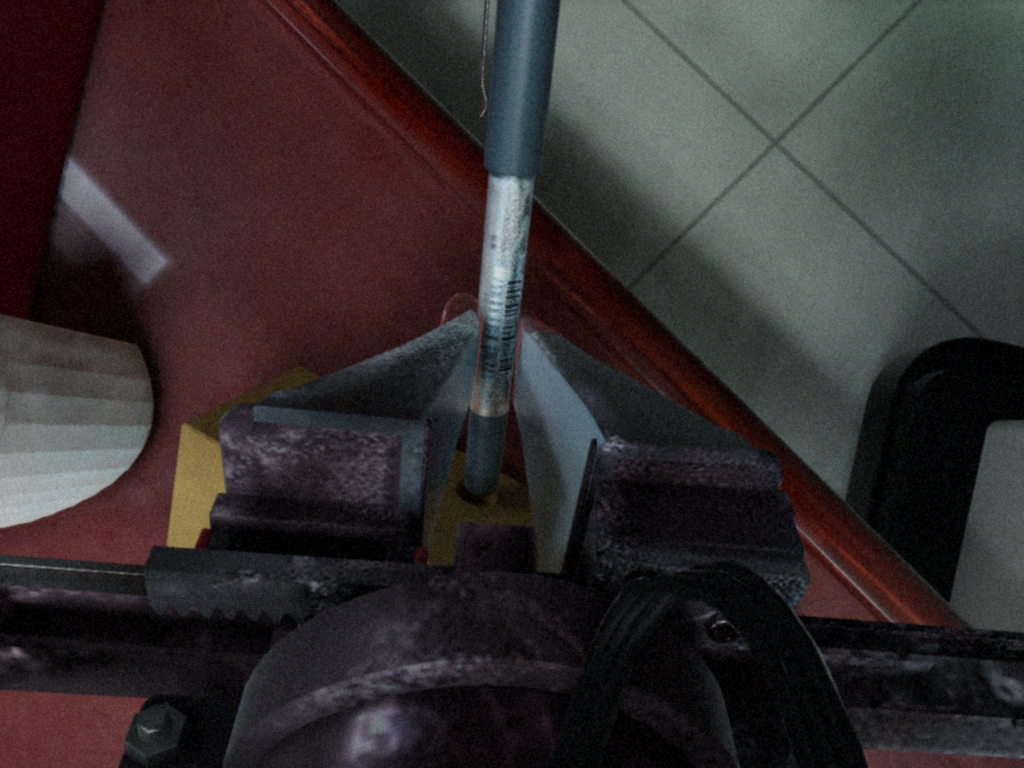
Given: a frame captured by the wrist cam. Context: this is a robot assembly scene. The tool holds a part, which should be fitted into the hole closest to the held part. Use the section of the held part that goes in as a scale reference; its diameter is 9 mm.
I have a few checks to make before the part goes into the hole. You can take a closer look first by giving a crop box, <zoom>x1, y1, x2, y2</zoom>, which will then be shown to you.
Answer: <zoom>400, 400, 580, 580</zoom>
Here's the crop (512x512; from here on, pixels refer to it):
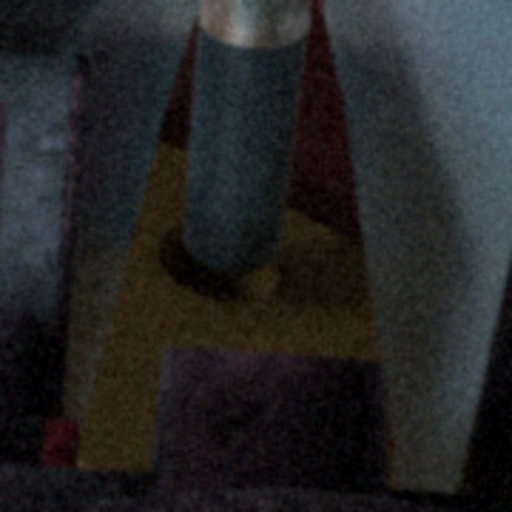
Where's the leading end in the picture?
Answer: (231, 248)
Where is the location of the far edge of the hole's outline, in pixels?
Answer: (229, 228)
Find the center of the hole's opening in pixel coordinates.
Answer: (217, 261)
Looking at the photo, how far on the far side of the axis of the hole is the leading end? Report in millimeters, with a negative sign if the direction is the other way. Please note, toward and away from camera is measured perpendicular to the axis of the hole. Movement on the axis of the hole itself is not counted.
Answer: -3.9
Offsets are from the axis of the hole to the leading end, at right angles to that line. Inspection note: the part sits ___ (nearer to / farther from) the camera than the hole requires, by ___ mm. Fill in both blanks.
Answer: Nearer to, 3.9 mm
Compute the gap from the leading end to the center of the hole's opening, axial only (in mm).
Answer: 4.5 mm
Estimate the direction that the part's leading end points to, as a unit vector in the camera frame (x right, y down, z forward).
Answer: [-0.10, 0.89, 0.45]
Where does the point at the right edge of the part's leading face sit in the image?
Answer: (281, 256)
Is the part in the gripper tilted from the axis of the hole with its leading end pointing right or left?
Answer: right
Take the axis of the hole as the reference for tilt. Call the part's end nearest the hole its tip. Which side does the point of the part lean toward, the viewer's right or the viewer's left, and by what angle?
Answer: The viewer's right, 11°
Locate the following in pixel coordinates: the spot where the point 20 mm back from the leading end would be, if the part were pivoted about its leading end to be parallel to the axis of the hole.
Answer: (295, 57)
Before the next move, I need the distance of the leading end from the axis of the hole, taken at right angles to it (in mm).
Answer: 4.0 mm
